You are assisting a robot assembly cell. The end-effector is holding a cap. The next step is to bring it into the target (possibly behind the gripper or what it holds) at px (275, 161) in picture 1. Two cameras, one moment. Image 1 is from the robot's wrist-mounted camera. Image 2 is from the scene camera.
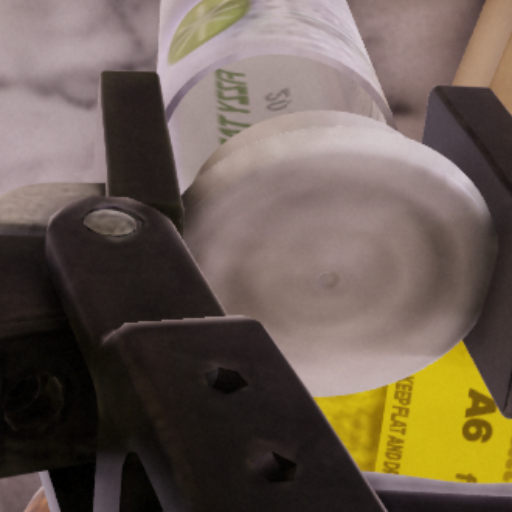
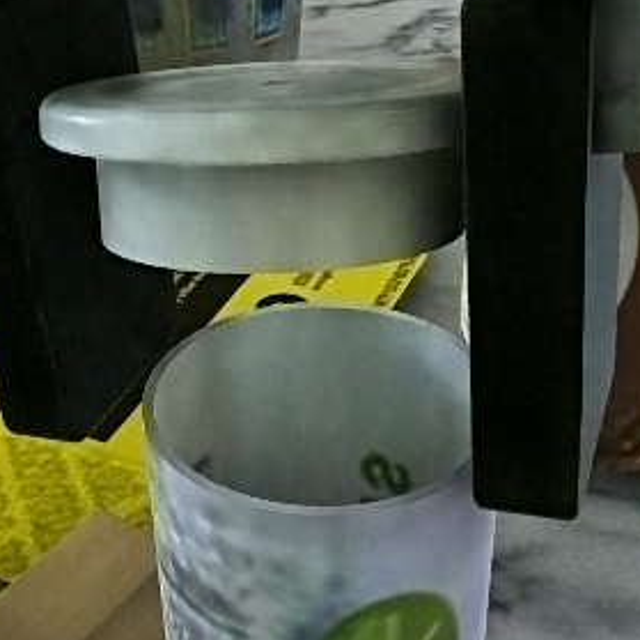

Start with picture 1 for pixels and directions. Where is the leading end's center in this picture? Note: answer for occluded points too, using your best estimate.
(310, 211)

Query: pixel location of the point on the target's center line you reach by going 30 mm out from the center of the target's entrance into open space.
(294, 282)

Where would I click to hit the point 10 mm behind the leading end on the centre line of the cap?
(325, 274)

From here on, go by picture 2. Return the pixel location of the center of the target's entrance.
(320, 395)

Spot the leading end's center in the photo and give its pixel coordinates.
(281, 226)

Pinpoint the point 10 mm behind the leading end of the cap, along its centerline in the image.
(277, 94)

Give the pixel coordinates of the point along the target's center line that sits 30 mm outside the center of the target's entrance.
(318, 44)

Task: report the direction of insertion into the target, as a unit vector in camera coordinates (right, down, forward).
[0.06, 0.87, 0.49]

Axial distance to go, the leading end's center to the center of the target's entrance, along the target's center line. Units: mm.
15.9 mm

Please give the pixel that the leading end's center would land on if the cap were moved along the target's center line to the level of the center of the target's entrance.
(285, 397)

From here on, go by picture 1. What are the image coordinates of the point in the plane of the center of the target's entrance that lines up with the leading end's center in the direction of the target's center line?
(298, 154)

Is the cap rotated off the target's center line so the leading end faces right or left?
left

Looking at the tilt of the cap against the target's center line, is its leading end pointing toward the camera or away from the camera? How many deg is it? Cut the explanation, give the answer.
toward, 14 degrees

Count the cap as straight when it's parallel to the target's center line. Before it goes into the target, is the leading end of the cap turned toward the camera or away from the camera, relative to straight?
toward

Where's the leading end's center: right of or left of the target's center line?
right
